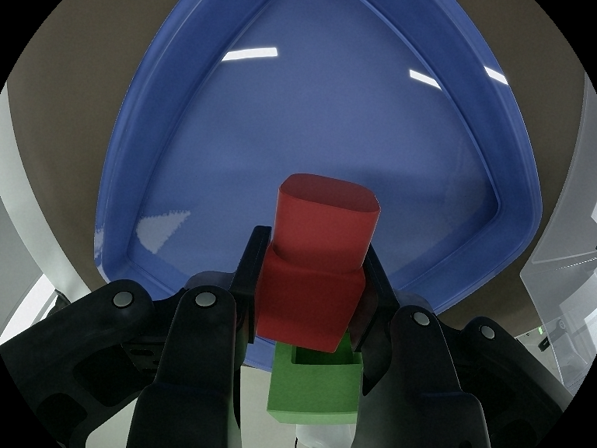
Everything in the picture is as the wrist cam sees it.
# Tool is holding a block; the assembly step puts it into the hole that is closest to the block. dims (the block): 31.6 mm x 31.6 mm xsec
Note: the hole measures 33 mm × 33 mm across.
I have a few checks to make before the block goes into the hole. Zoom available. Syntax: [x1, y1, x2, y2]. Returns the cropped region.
[190, 180, 450, 440]
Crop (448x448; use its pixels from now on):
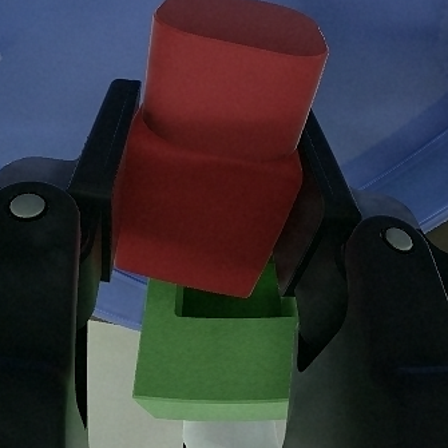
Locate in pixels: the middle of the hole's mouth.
(240, 262)
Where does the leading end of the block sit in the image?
(192, 235)
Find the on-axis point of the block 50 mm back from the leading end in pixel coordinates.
(236, 53)
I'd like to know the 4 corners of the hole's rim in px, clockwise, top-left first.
(182, 213), (293, 213), (306, 315), (173, 316)
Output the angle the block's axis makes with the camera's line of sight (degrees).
40 degrees
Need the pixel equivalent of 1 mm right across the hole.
3.7
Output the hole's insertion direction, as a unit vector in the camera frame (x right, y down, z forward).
[0.02, 0.83, 0.56]
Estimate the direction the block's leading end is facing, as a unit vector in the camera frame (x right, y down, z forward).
[-0.15, 0.88, 0.45]
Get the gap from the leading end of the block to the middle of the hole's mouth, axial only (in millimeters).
10.4 mm
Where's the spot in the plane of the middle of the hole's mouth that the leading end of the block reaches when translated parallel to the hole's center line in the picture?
(193, 255)
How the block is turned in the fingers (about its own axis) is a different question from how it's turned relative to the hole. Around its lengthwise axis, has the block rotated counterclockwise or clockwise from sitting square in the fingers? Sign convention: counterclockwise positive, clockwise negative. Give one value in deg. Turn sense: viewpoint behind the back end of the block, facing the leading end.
-7
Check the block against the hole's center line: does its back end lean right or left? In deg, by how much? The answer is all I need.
Right, 9 degrees
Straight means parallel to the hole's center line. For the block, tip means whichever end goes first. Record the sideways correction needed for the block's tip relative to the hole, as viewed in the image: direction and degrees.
Right, 9°
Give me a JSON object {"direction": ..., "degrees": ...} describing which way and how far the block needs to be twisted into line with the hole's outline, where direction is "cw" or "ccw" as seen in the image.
{"direction": "ccw", "degrees": 7}
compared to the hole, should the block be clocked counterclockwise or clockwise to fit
counterclockwise
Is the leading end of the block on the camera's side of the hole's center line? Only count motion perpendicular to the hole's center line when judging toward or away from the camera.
No
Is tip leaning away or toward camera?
toward
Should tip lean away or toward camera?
away
